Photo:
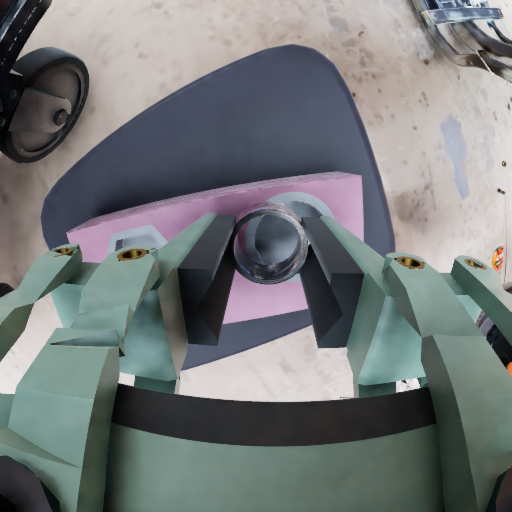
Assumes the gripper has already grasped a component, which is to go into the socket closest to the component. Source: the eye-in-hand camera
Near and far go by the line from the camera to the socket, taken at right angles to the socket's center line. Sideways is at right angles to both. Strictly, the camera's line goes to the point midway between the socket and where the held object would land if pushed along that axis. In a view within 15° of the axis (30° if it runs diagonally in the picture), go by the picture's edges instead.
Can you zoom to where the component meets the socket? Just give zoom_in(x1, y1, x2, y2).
zoom_in(160, 80, 410, 330)
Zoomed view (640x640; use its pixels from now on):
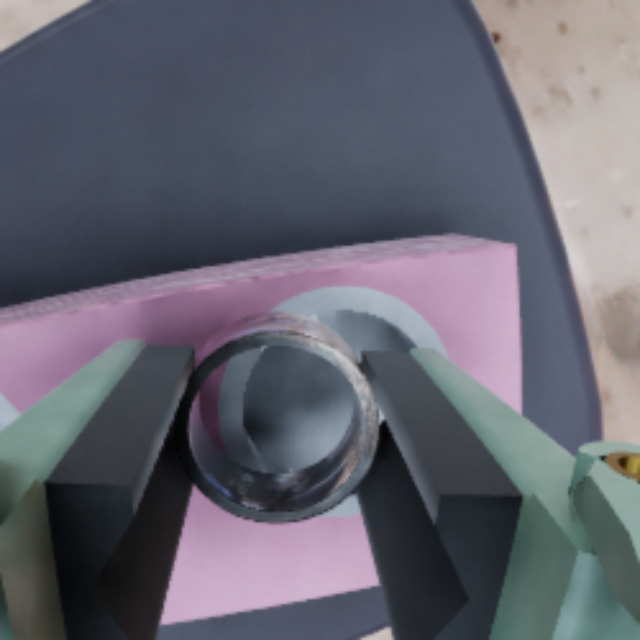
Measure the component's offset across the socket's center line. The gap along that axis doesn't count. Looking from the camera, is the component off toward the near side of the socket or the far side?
Near side
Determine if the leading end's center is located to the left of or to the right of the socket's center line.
Left
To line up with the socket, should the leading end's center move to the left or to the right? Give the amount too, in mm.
Right, 9 mm
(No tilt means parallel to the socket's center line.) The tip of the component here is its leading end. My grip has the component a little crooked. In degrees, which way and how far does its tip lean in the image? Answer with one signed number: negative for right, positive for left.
-7°
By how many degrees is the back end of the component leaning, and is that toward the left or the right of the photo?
7°, toward the left.
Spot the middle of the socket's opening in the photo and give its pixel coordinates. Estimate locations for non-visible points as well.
(341, 408)
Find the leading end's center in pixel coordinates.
(276, 402)
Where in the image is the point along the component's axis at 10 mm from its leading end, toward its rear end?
(277, 422)
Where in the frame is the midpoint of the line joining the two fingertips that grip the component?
(276, 416)
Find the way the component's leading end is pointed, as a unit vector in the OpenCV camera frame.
[0.04, -0.37, 0.93]
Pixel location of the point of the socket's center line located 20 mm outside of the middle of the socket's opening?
(372, 451)
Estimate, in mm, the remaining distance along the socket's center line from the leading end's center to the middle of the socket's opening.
4 mm
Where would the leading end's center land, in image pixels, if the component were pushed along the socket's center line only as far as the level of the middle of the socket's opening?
(273, 395)
